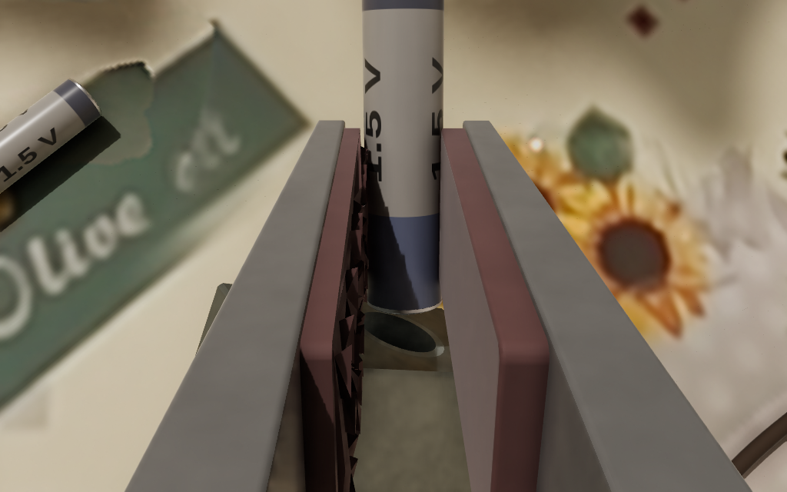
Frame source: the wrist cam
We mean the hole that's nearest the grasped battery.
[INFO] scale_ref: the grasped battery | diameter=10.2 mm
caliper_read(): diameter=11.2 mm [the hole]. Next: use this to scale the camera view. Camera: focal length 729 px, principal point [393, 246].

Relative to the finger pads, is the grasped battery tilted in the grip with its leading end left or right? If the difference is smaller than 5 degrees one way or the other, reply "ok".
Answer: ok

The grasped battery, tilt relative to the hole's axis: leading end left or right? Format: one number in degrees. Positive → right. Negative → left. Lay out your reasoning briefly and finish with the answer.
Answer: Leading end at [404, 311]
30 mm back along its center line: [403, 86]
If it were straight, that would be at [487, 102]
The difference has a component of 83.7 px left
At about 7.88 px/mm, that's 83.7 / 7.88 = 10.6 mm
Its tail end leans asin(10.6 / 30) = 21° that way, so its leading end points right
Final answer: 21
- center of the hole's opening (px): [397, 331]
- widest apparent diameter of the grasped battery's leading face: 75 px
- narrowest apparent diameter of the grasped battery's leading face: 25 px
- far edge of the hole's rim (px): [402, 318]
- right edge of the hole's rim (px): [435, 346]
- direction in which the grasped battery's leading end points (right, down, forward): [0.01, 0.97, 0.24]
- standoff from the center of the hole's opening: 3.2 mm
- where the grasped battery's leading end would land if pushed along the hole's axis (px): [396, 331]
